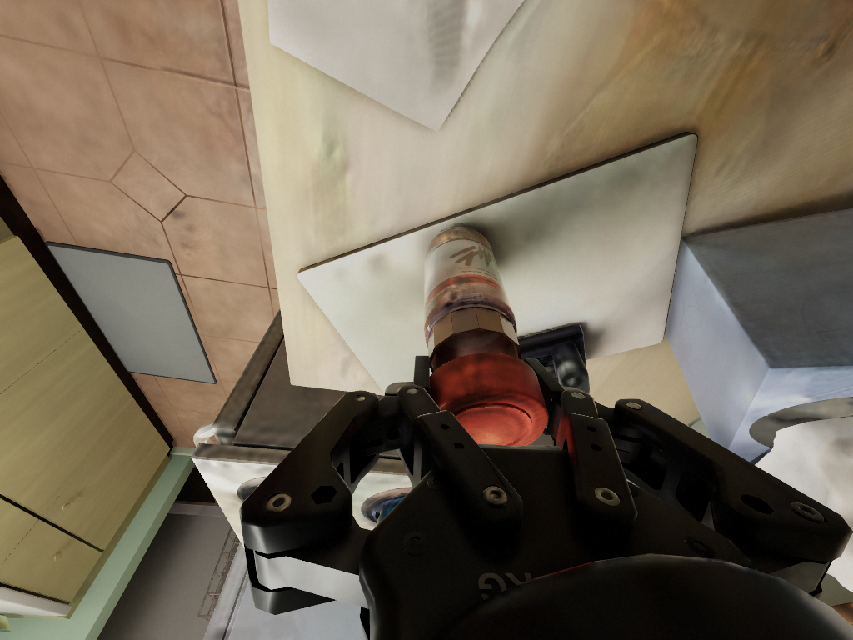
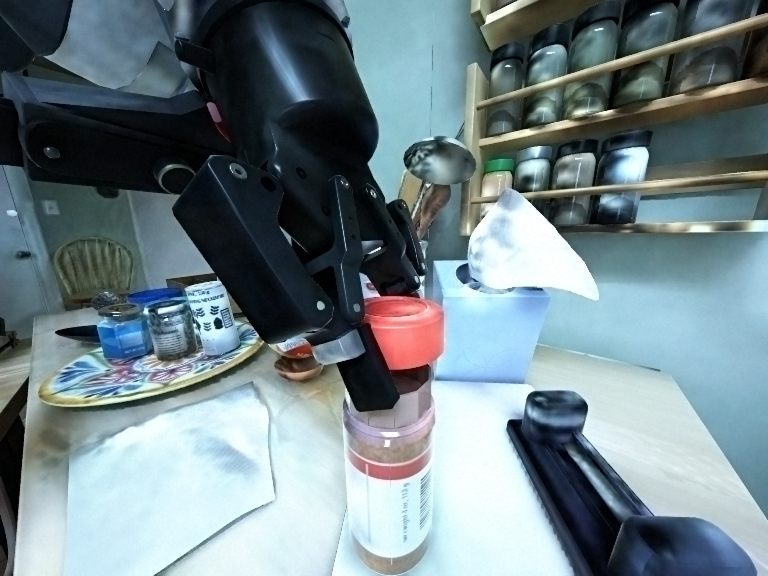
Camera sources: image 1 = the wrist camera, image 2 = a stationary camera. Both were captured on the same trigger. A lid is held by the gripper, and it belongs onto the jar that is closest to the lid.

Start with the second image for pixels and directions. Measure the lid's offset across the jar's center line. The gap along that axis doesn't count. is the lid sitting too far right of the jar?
yes

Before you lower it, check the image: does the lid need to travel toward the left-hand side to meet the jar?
Yes

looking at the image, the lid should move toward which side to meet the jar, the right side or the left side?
the left side
